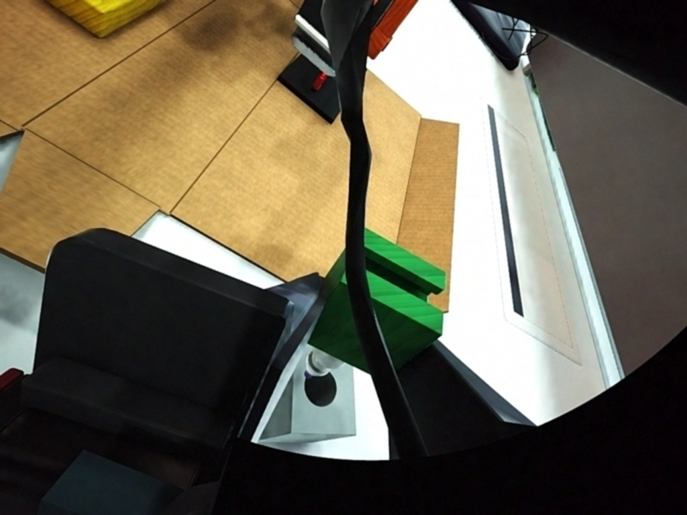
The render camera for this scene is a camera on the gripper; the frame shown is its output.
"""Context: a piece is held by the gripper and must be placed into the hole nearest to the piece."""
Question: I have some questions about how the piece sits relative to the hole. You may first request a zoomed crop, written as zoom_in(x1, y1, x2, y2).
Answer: zoom_in(260, 280, 430, 450)
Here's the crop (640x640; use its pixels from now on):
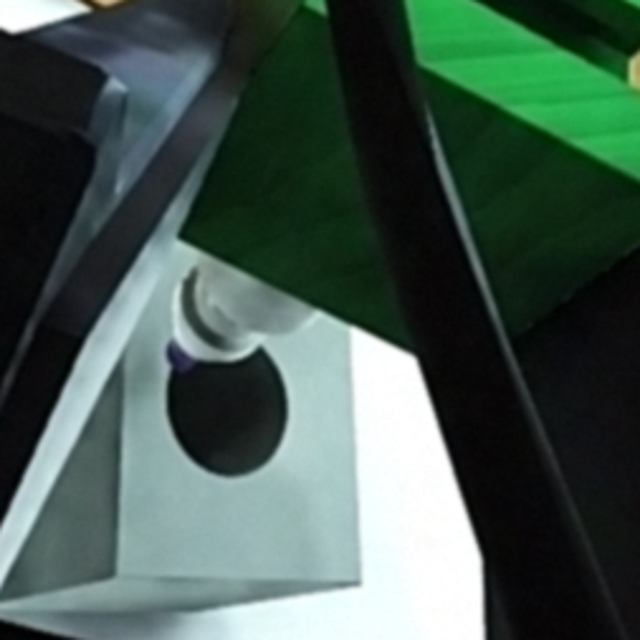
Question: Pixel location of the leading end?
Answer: (176, 359)
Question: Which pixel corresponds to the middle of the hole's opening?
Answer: (228, 401)
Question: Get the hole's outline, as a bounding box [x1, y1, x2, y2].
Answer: [166, 330, 288, 476]
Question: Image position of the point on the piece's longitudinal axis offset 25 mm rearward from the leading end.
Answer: (270, 258)
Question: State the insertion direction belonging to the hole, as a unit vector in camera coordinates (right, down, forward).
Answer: [-0.55, 0.44, 0.71]
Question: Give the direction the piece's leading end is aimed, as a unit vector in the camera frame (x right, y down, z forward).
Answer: [-0.42, 0.60, 0.68]
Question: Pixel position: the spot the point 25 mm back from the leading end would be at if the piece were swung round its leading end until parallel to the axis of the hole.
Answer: (304, 304)
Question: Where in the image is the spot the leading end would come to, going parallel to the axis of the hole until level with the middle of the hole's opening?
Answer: (162, 365)
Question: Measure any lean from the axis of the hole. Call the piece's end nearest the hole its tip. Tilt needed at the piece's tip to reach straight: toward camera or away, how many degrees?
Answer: Toward, 4°
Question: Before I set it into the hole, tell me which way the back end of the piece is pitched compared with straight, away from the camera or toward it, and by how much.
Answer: Toward the camera by 4°
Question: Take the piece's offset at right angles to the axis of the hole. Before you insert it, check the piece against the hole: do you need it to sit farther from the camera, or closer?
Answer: Farther
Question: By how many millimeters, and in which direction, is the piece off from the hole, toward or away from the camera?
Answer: 6 mm toward the camera
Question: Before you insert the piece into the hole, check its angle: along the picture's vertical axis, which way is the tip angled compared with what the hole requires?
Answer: Down
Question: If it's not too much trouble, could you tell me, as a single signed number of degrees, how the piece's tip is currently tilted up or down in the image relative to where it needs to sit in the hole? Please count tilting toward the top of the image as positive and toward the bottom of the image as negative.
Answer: -12°
